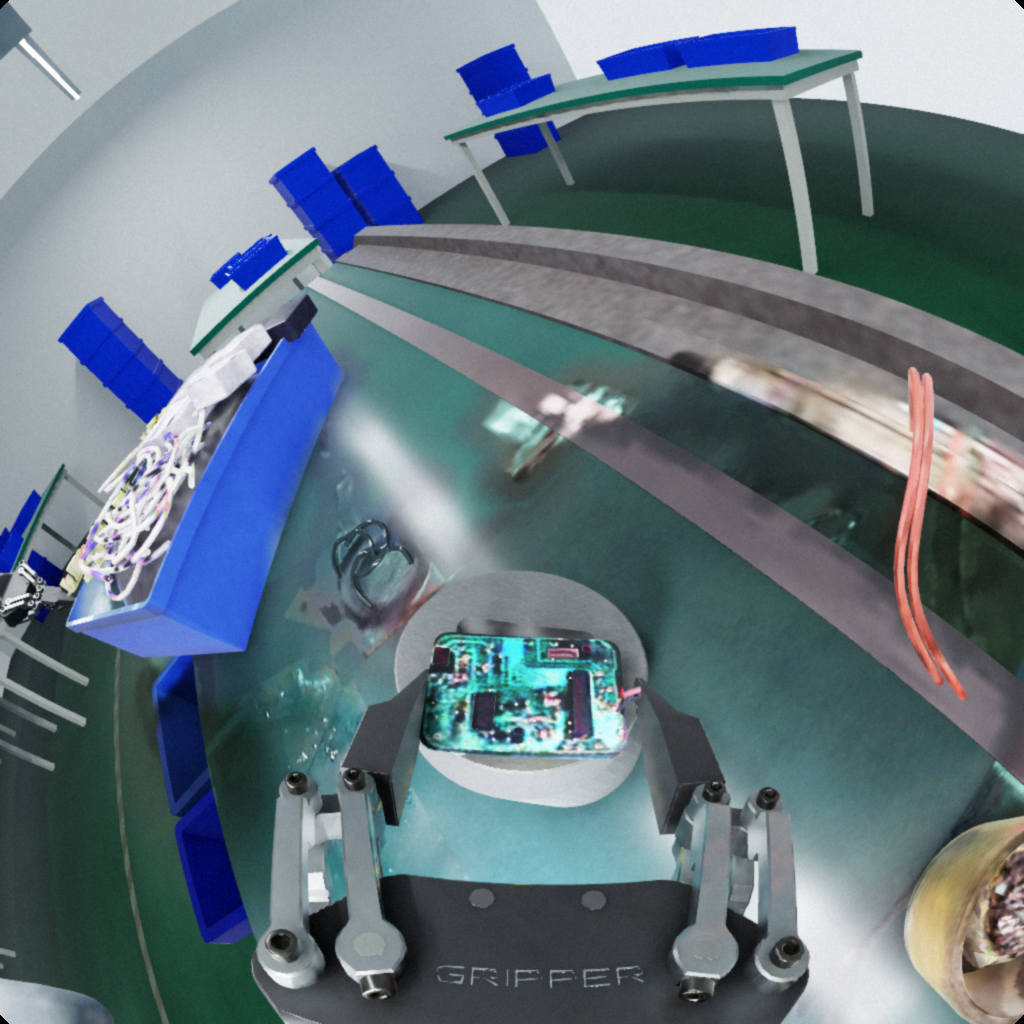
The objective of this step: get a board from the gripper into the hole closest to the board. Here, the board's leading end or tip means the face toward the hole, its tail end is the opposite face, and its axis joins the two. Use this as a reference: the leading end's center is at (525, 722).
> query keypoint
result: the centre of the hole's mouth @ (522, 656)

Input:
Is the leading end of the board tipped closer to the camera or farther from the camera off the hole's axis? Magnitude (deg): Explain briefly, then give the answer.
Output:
If it were straight, the board would be seen about 29° from end-on
It's seen about 23° from end-on
Its tail end leans 29 - 23 = 6° closer to the camera, so its leading end points farther from the camera
Answer: Farther, 6 degrees
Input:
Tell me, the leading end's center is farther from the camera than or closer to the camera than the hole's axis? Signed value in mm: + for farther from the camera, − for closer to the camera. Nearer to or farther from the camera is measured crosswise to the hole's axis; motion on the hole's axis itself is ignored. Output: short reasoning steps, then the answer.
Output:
Leading end at (525, 722), hole at (522, 656)
Gap along the axis ≈ 7.2 mm
Pushed straight in, it lands at (524, 732)
Its miss has a component of 75.1 px closer to the camera
Scale that way ≈ 2.16 px/mm
Offset = 75.1 / 2.16 = 34.8 mm
Answer: -34.8
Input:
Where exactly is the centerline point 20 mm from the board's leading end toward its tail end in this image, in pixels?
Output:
(528, 698)
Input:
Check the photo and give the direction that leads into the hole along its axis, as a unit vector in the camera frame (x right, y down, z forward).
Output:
[-0.03, 0.81, 0.59]
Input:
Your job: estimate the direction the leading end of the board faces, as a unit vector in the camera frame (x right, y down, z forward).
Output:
[-0.02, 0.73, 0.68]
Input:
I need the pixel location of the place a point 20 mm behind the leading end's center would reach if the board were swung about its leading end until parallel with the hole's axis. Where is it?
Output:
(529, 692)
